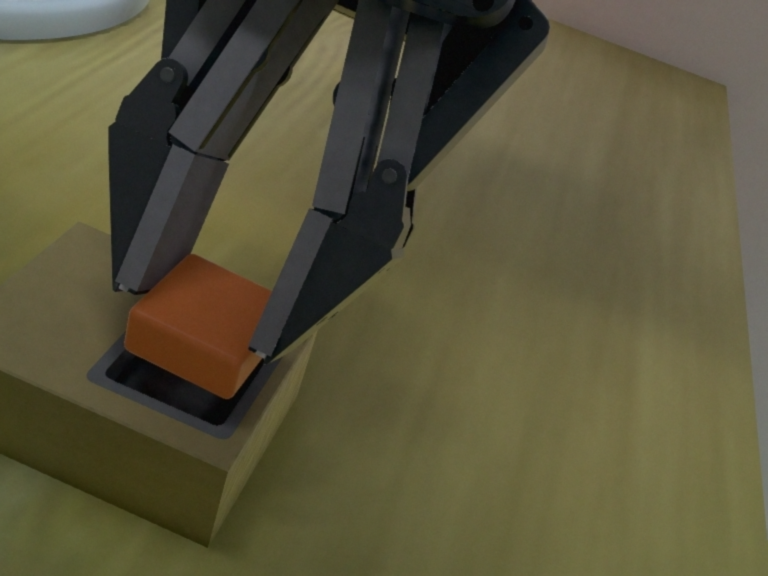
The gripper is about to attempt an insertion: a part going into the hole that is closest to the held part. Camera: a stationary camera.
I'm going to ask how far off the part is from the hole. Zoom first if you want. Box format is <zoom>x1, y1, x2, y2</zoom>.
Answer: <zoom>60, 150, 430, 520</zoom>
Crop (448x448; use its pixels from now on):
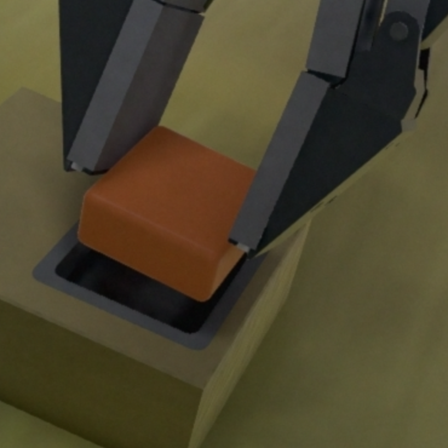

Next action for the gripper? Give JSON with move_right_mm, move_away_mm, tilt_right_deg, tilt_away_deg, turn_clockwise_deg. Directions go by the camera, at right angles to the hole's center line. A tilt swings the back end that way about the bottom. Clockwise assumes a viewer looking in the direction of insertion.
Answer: {"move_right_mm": -2.3, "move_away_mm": -0.3, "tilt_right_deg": -1, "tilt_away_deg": 0, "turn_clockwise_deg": -3}

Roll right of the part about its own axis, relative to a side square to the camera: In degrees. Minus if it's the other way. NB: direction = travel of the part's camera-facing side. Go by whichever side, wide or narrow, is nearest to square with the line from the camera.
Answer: -20
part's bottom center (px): [174, 234]
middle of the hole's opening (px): [159, 257]
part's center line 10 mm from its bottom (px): [182, 200]
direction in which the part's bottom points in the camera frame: [-0.29, 0.75, 0.59]
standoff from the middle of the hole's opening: 0.0074 m
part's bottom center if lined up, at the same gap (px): [164, 233]
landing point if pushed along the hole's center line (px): [169, 258]
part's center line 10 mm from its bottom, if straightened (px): [181, 200]
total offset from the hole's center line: 0.0023 m
